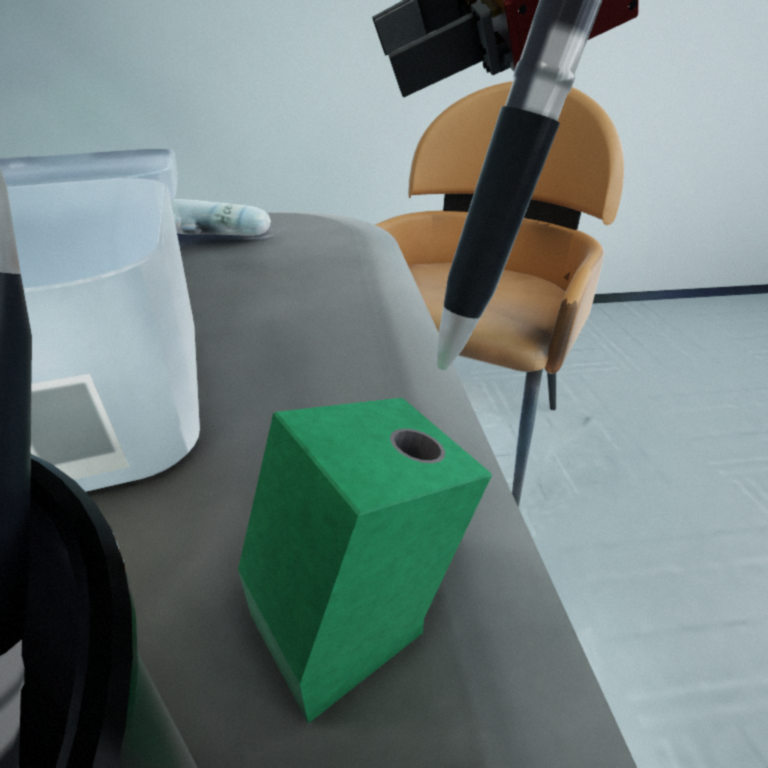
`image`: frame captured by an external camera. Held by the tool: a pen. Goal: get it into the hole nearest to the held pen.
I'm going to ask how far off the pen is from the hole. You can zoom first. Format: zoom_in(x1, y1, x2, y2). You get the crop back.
zoom_in(240, 130, 610, 500)
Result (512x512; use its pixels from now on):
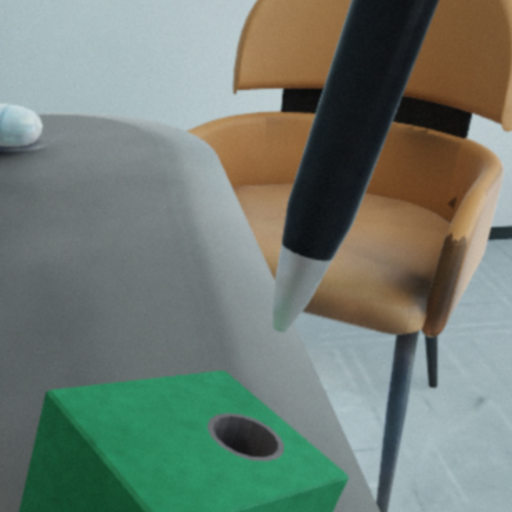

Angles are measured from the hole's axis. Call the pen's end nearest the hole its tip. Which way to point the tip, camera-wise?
Toward the camera.

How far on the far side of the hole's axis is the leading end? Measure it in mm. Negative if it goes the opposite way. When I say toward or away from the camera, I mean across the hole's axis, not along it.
3.1

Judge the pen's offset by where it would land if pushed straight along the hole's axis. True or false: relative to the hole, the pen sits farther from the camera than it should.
True
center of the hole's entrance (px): (245,436)
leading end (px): (279,329)
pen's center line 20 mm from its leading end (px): (320,212)
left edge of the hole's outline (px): (214,423)
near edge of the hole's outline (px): (239,453)
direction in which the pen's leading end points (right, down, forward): [-0.25, 0.86, 0.44]
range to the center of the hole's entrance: 11.8 cm
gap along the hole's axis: 19.3 mm
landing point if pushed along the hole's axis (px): (243,425)
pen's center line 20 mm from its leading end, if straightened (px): (323,213)
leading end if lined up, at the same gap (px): (283,337)
